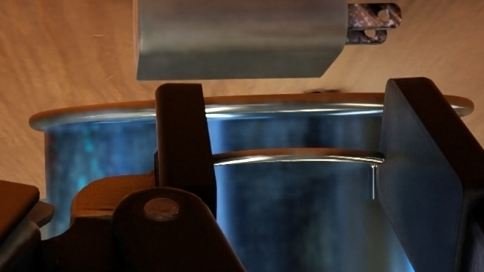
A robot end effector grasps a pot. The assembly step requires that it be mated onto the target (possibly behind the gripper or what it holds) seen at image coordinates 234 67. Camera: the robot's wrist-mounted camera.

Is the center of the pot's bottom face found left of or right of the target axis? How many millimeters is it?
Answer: Right, 1.6 mm
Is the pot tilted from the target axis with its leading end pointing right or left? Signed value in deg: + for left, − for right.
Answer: -1
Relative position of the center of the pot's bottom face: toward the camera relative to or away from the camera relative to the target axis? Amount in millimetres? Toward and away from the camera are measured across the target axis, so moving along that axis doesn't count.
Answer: Toward, 12.4 mm
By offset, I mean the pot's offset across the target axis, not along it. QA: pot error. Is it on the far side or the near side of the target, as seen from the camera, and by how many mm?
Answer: Near side, 12.4 mm
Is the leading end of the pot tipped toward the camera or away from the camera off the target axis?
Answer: Toward
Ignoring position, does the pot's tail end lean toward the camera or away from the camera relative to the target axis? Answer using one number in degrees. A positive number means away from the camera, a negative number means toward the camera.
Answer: 9
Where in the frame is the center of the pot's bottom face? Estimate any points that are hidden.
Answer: (243, 109)
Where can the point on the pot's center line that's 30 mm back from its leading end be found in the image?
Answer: (247, 243)
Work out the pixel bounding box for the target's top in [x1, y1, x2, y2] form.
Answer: [133, 48, 348, 84]
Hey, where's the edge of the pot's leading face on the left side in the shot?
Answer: (29, 117)
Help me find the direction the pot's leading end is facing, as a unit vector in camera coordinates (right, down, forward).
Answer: [-0.03, -1.00, 0.06]
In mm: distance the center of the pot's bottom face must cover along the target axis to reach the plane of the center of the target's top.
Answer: 13.2 mm
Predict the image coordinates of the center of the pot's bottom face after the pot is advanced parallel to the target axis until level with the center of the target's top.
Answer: (240, 53)
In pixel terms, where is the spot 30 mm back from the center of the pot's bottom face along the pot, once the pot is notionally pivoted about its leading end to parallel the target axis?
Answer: (249, 243)
